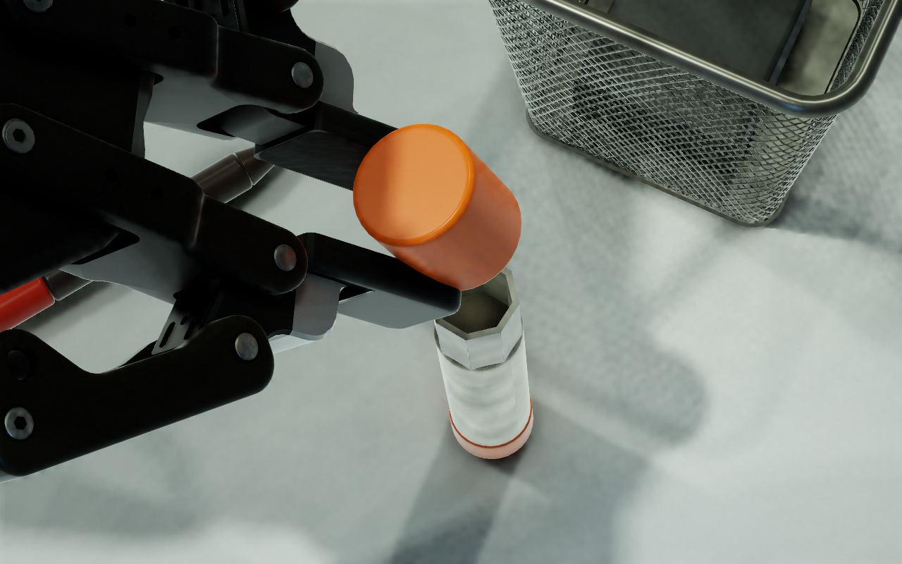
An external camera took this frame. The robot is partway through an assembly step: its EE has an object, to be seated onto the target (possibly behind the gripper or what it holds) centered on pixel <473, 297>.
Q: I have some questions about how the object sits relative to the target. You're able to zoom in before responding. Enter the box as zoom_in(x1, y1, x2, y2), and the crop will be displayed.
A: zoom_in(380, 110, 660, 390)
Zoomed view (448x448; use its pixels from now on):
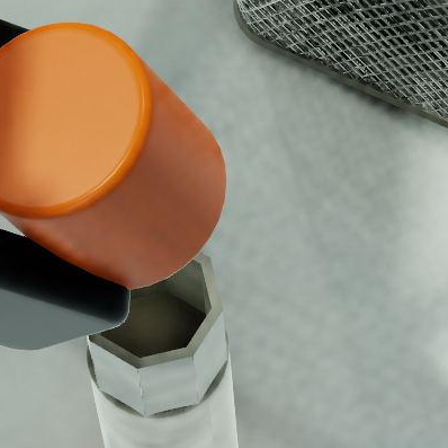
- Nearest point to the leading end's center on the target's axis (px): [137, 196]
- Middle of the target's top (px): [149, 299]
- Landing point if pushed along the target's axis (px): [148, 300]
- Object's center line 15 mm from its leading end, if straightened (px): [129, 152]
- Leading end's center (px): [135, 197]

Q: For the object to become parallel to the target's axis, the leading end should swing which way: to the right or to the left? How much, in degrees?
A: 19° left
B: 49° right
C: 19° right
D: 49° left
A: A

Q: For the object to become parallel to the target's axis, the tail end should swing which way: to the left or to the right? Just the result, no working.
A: Right
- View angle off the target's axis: 19°
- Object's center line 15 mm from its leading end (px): [88, 152]

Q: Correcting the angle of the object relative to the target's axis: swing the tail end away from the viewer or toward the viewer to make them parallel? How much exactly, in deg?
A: Toward, 4°

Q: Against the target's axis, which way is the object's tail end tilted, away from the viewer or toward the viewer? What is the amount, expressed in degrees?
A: Away, 4°

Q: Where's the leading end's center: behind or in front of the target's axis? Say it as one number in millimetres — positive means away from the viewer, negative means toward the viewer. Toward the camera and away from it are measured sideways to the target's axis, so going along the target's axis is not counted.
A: -0.1

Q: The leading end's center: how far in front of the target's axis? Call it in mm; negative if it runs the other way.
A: 0.1
